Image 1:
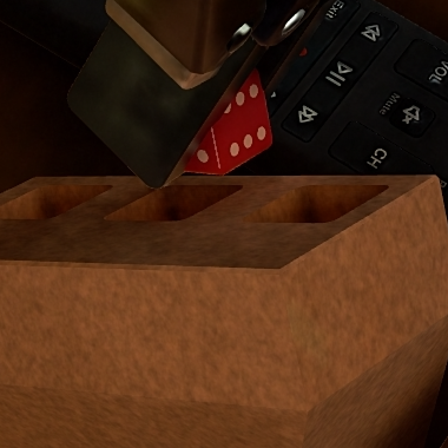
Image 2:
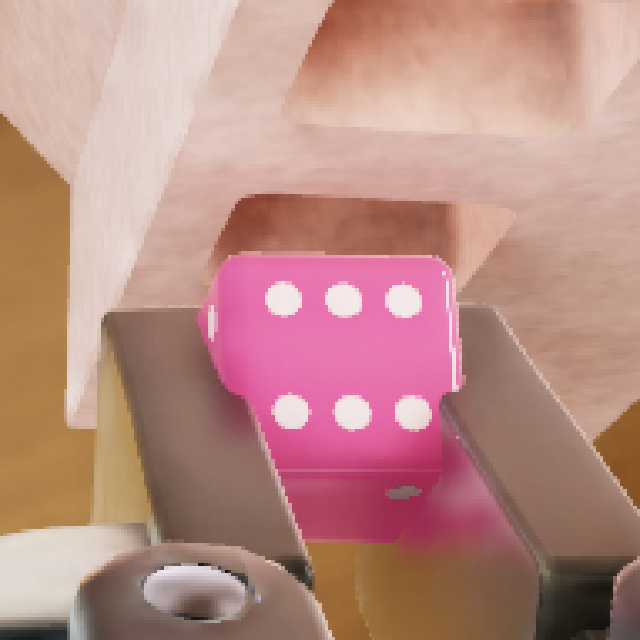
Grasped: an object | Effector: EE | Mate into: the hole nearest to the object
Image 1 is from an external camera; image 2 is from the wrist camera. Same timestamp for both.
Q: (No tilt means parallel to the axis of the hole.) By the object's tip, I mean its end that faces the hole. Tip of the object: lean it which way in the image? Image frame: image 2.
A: Right

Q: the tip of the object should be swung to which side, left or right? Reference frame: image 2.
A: right

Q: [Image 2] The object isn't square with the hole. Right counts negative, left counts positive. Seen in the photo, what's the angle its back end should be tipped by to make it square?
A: 4°

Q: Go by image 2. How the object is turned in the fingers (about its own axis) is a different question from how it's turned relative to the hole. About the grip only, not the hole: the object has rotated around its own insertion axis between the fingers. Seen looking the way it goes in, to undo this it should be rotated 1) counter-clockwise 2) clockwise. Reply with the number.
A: 1

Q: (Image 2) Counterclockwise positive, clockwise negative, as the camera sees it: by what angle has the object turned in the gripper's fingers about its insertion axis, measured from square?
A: -2°

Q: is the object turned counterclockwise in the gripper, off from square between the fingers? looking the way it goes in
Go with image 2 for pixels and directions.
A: no

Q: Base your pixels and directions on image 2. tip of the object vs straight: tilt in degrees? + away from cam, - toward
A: +4°

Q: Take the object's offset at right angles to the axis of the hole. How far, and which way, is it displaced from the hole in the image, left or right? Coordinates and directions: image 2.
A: 2.4 mm left

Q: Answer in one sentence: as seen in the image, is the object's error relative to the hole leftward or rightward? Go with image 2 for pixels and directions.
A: Its error is leftward.

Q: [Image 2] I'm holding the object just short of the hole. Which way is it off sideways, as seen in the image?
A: Left.

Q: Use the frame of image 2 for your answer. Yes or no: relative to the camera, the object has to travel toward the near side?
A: No
